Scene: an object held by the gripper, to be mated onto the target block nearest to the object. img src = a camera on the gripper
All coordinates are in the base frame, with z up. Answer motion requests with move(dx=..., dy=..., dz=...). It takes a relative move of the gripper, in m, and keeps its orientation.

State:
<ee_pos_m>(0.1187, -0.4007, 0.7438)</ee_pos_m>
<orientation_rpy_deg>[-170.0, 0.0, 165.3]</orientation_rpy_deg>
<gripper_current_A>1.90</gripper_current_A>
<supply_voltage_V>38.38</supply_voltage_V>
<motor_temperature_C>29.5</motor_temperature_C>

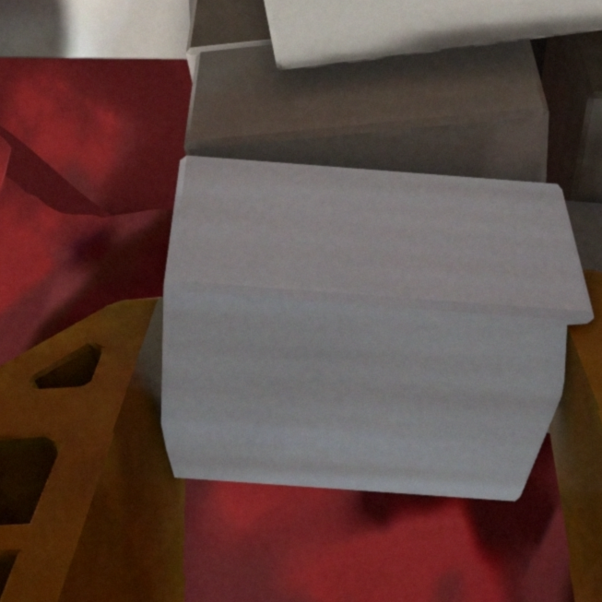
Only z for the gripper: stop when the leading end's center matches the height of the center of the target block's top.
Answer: move(dx=0.0000, dy=0.0000, dz=-0.0059)

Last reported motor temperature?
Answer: 29.5 C
